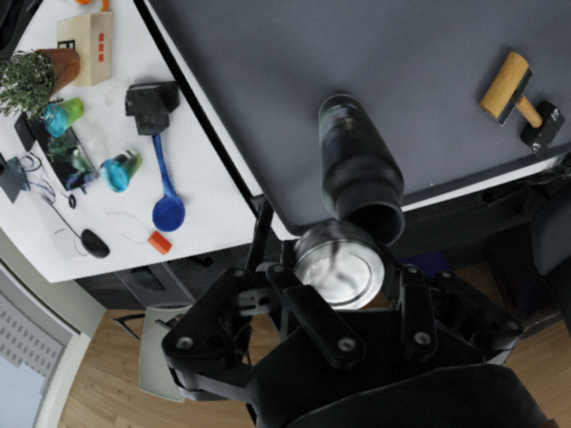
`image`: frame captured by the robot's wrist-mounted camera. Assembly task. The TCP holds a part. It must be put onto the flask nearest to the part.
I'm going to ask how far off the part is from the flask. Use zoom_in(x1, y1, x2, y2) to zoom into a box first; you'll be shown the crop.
zoom_in(220, 80, 460, 320)
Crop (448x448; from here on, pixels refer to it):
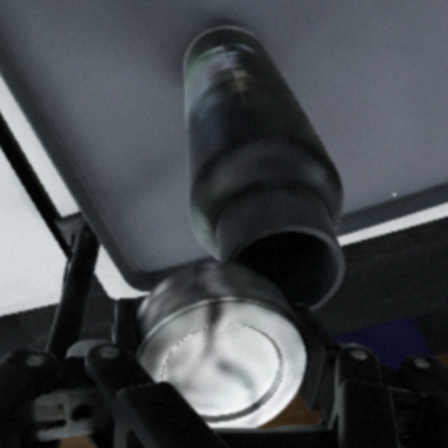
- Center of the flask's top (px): (284, 277)
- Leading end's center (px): (212, 335)
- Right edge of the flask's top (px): (346, 267)
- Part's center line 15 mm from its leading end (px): (219, 360)
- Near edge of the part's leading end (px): (196, 264)
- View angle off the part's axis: 34°
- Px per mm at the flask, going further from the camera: 2.0
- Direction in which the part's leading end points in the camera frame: [0.03, -0.39, 0.92]
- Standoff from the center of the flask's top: 22.6 mm
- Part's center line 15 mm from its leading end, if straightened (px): (214, 370)
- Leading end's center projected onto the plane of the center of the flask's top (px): (210, 290)
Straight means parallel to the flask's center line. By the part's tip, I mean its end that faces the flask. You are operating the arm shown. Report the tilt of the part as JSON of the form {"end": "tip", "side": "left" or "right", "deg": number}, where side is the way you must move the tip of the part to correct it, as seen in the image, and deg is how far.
{"end": "tip", "side": "right", "deg": 8}
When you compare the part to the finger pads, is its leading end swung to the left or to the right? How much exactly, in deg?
0°
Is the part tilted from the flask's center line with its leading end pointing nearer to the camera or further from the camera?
Further
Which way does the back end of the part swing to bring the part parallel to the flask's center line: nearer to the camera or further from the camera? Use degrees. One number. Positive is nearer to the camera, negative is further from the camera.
-15
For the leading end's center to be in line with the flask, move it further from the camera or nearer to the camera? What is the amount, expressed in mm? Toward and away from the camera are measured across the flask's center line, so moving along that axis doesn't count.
1.0 mm nearer
